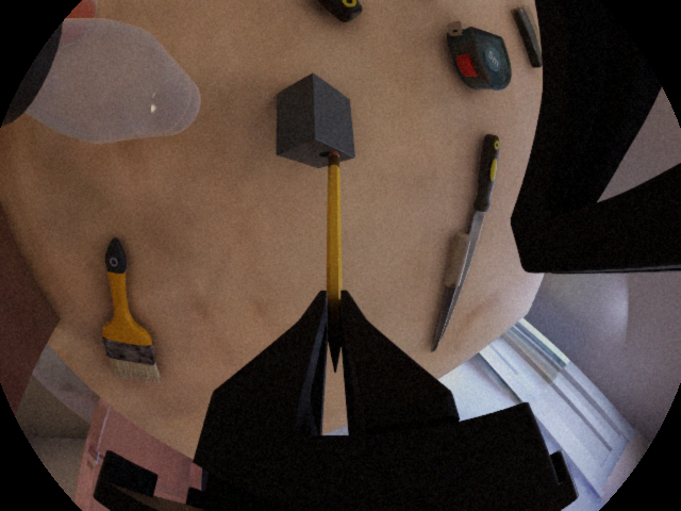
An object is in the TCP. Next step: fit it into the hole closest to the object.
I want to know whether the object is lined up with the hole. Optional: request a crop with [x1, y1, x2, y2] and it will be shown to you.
[270, 110, 380, 220]
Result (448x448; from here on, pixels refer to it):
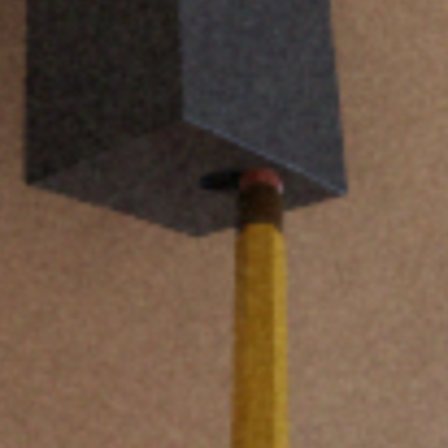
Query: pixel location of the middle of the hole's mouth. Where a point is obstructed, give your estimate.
[227, 181]
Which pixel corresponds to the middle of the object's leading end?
[260, 181]
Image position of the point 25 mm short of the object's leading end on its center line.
[260, 289]
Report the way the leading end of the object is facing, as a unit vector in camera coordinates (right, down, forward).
[-0.02, -0.91, 0.42]
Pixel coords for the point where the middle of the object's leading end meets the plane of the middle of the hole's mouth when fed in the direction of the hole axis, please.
[258, 159]
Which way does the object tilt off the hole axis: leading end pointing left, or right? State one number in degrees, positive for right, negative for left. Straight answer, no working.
3
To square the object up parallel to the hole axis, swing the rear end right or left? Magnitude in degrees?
3° right
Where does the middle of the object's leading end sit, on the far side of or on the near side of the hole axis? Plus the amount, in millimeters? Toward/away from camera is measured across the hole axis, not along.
9.3 mm to the near side
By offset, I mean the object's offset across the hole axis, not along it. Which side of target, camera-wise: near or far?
Near.
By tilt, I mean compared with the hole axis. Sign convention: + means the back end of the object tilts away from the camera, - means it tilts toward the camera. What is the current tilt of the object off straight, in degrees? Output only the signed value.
-27
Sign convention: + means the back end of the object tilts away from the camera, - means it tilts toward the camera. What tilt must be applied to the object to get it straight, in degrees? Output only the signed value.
+27
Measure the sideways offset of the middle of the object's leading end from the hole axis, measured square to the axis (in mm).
10.8
